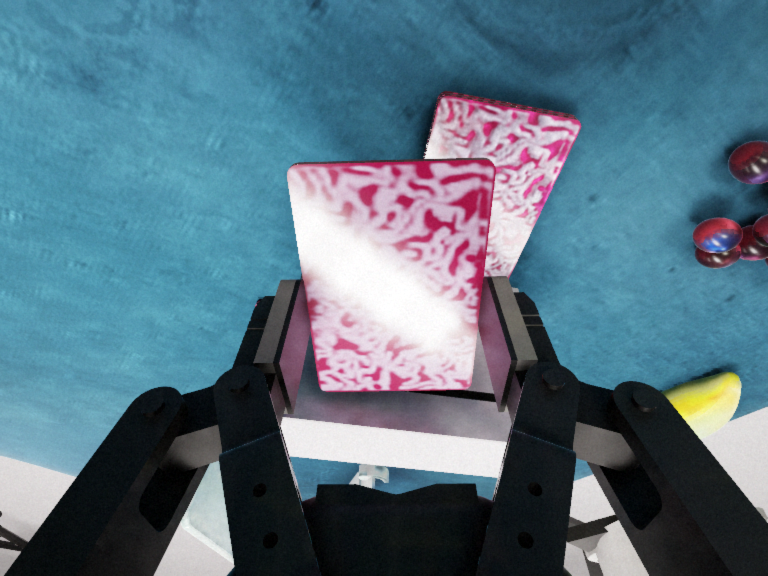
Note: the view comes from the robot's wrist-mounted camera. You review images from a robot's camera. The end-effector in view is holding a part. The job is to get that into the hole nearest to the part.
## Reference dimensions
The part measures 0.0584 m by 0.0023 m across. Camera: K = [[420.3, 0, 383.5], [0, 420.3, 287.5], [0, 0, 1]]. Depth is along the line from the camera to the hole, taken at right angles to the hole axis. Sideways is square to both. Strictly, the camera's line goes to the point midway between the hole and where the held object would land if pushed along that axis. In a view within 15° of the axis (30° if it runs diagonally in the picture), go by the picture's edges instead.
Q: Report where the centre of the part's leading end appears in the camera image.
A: (395, 388)
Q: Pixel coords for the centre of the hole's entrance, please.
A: (445, 392)
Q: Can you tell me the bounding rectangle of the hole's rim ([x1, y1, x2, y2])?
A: [375, 379, 514, 404]
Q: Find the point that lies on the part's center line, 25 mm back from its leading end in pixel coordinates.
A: (394, 338)
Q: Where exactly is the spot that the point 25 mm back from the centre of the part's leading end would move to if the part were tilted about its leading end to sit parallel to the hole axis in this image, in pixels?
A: (407, 347)
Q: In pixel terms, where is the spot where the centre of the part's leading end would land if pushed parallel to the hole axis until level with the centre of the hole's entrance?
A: (391, 400)
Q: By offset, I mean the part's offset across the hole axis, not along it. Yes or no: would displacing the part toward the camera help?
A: No
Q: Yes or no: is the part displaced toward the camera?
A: Yes
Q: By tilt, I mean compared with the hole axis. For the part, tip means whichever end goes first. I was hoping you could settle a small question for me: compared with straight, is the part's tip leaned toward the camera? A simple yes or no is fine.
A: Yes
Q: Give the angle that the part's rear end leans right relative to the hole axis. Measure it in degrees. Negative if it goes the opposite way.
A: -14
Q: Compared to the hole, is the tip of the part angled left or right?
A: Right.
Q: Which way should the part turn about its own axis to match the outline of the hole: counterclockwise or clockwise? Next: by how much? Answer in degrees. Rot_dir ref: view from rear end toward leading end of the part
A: 1 deg clockwise
